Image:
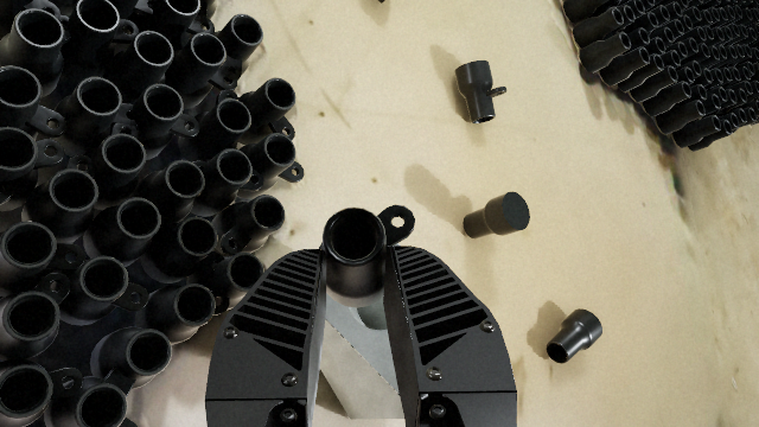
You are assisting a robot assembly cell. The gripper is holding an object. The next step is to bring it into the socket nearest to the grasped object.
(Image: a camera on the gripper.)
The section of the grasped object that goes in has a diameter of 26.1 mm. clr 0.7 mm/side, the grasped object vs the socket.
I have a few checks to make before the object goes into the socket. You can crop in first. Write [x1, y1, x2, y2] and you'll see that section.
[300, 220, 450, 370]
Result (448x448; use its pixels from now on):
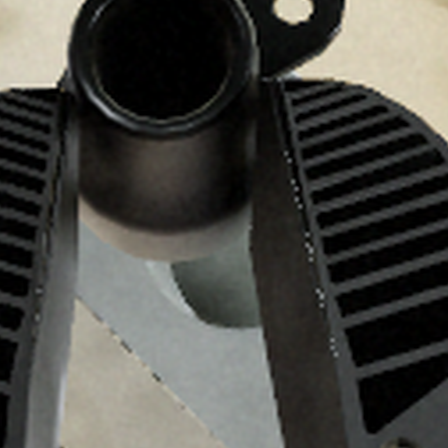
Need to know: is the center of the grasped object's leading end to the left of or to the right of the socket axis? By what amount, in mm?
Left, 3.1 mm
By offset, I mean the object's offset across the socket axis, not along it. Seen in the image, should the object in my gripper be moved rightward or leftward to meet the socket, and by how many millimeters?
Rightward, 3.1 mm
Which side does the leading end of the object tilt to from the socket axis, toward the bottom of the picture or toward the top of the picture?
Down
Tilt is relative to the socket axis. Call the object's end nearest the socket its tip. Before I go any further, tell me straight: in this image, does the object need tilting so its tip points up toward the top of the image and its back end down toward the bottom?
Yes
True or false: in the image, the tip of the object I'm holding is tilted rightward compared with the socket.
False
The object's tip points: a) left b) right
a
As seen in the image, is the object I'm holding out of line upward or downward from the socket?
upward
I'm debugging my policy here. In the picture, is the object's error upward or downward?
Upward
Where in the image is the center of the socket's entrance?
(240, 228)
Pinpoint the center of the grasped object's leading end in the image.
(170, 153)
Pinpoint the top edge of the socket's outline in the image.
(240, 130)
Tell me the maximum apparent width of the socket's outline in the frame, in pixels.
201 px
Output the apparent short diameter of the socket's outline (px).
195 px
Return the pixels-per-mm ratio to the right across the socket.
7.2
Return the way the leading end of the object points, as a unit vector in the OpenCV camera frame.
[-0.01, 0.34, 0.94]
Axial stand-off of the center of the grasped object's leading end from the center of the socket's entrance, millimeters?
Can't tell exactly when looking along the axis: probably 27 to 53 mm. A look from the side would help.
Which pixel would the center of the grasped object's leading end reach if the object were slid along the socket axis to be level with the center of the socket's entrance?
(218, 199)
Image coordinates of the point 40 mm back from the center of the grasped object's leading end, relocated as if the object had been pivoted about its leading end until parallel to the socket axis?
(101, 85)
